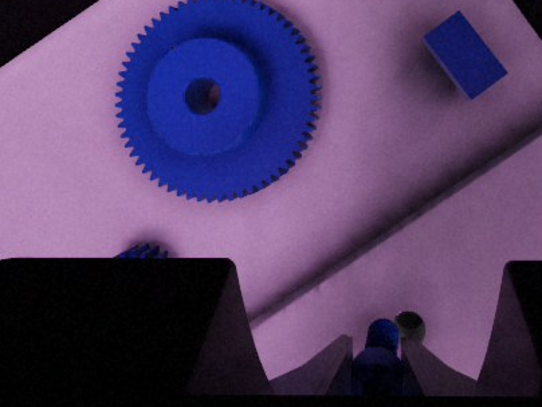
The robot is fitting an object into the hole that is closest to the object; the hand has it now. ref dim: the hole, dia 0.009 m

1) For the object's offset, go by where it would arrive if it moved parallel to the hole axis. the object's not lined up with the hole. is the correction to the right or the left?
to the right

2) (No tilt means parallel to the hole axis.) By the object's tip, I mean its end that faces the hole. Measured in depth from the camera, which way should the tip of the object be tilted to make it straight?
Away from the camera

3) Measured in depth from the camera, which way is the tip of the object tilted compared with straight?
Toward the camera
